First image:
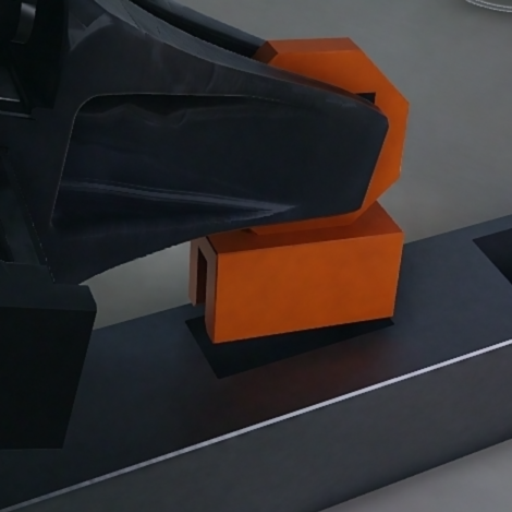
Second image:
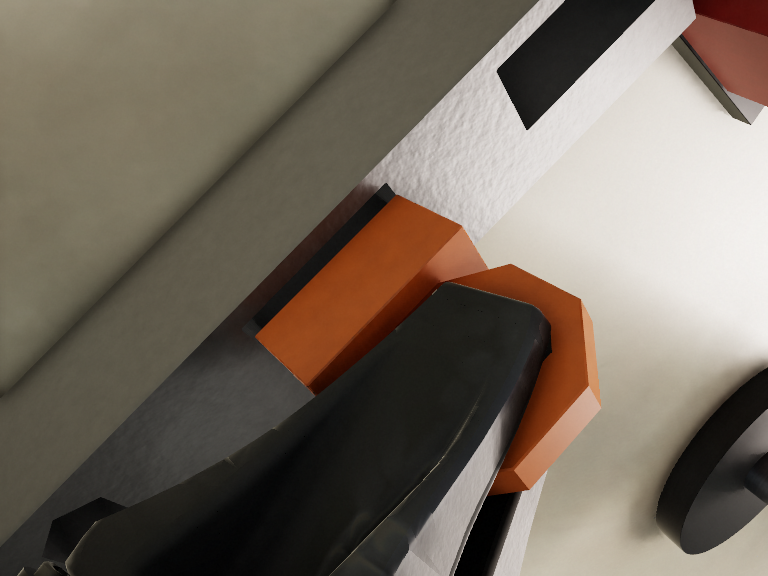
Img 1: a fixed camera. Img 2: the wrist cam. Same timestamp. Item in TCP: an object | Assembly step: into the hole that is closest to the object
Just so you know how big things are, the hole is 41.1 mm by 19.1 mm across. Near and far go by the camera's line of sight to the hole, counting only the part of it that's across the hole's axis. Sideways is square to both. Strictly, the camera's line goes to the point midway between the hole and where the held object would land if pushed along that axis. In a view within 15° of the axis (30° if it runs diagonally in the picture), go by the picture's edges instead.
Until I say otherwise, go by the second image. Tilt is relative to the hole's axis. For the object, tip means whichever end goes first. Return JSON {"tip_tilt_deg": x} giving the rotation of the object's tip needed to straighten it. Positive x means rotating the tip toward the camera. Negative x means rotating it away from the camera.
{"tip_tilt_deg": 7}

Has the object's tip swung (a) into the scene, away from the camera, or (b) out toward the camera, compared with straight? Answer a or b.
a

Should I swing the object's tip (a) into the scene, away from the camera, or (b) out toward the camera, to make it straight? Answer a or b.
b

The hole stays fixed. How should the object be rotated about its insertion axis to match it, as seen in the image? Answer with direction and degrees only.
counterclockwise 5 degrees

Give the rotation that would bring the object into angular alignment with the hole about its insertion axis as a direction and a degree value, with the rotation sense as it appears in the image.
anticlockwise 5 deg

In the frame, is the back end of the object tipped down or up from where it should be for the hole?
up

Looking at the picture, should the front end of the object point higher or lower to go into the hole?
higher

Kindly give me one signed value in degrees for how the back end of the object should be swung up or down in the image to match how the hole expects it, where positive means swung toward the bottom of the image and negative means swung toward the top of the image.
+6°
